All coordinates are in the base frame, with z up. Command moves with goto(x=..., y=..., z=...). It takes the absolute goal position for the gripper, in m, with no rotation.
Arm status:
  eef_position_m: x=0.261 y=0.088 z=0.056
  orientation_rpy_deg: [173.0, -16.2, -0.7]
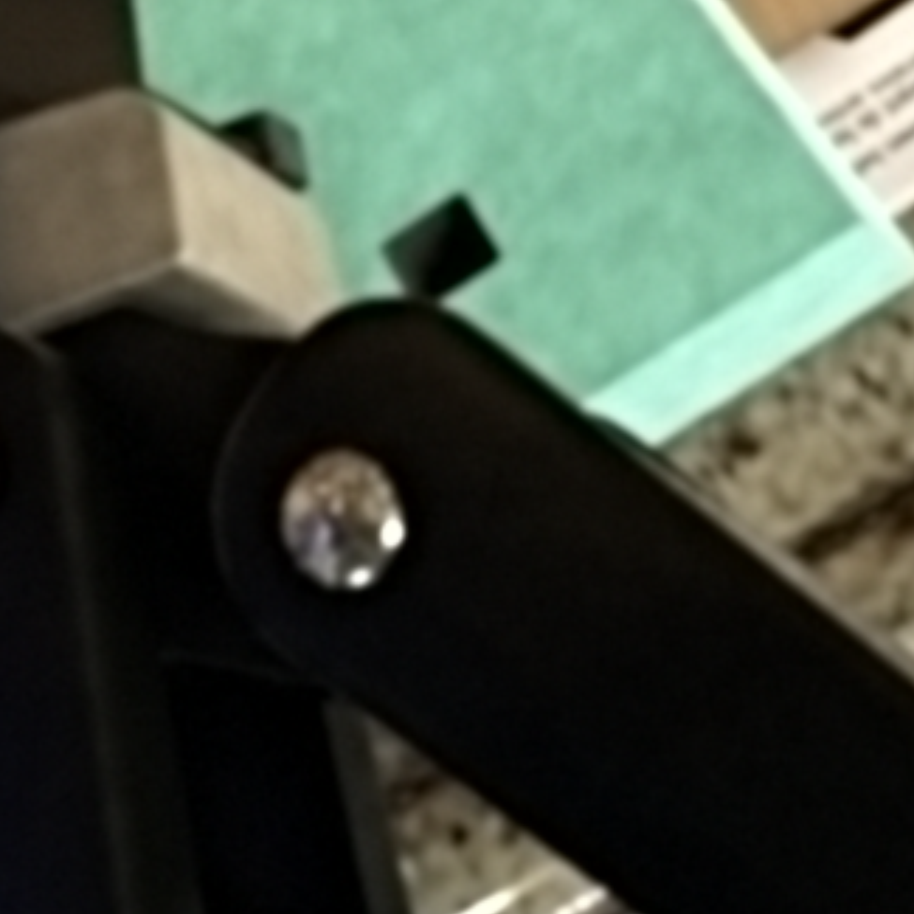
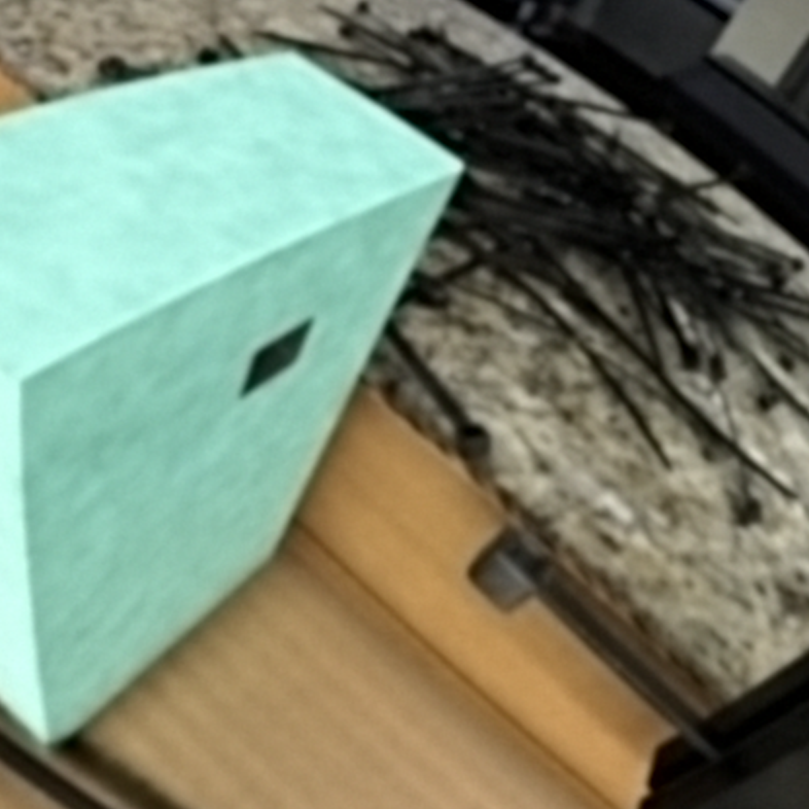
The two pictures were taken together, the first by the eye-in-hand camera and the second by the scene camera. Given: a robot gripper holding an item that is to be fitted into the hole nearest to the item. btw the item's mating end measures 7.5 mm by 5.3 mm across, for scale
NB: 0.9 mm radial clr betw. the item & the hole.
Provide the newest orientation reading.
[173.0, -16.2, -0.7]
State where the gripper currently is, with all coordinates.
x=0.261 y=0.088 z=0.056
